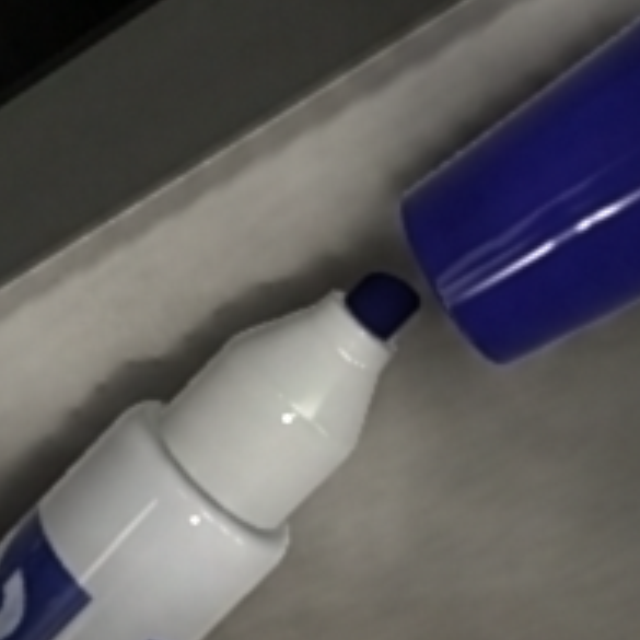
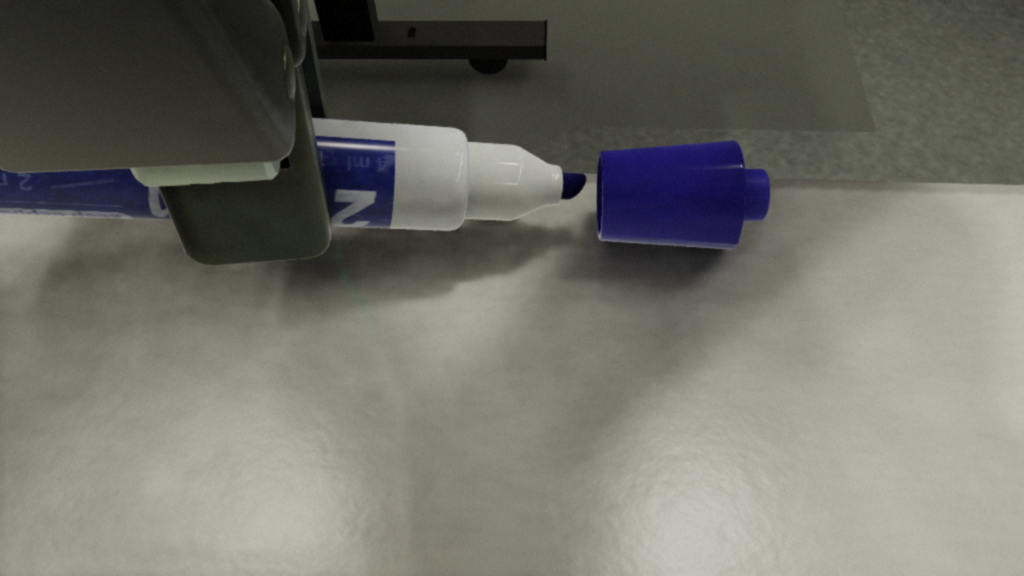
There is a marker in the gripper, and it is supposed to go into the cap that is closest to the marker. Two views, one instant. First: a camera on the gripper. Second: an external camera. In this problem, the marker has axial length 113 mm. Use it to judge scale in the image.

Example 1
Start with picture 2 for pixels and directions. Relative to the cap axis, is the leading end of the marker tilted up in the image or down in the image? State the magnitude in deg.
3° down
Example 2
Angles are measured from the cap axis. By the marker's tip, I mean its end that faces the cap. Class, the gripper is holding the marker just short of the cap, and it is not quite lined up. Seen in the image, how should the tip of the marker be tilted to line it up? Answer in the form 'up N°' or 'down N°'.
up 3°
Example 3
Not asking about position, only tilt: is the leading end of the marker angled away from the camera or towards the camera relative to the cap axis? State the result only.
Away
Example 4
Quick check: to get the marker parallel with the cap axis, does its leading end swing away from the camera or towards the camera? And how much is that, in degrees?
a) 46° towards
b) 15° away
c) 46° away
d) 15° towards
d
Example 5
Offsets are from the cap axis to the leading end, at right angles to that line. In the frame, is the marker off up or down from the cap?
up
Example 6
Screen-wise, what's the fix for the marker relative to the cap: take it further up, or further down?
Take it further down on the screen.
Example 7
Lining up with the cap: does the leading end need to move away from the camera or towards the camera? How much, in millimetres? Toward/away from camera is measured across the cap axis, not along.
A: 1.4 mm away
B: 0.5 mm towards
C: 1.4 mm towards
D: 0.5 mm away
C
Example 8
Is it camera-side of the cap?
No.
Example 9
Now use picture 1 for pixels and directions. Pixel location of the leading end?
(409, 281)
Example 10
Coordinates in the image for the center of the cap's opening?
(455, 280)
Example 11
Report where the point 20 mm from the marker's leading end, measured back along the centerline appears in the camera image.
(232, 461)
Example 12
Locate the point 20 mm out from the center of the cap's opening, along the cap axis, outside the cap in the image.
(246, 407)
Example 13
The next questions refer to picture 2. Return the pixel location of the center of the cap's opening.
(599, 196)
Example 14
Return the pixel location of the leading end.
(584, 182)
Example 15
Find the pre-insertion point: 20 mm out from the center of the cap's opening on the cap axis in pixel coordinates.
(484, 196)
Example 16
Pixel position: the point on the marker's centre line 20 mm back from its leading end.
(472, 175)
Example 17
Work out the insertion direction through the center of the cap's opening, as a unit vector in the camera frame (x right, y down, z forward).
[1.00, 0.00, -0.04]
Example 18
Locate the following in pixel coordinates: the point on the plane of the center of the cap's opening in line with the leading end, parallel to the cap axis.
(599, 181)
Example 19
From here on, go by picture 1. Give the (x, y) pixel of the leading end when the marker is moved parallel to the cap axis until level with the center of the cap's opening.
(437, 264)
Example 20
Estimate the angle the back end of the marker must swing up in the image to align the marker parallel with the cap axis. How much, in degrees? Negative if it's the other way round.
14
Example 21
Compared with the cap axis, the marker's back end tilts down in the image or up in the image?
Down
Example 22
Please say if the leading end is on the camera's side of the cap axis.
Yes
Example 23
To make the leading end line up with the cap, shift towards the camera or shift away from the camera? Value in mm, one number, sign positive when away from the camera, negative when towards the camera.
2.3
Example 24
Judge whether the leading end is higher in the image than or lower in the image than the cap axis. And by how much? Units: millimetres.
1.7 mm higher
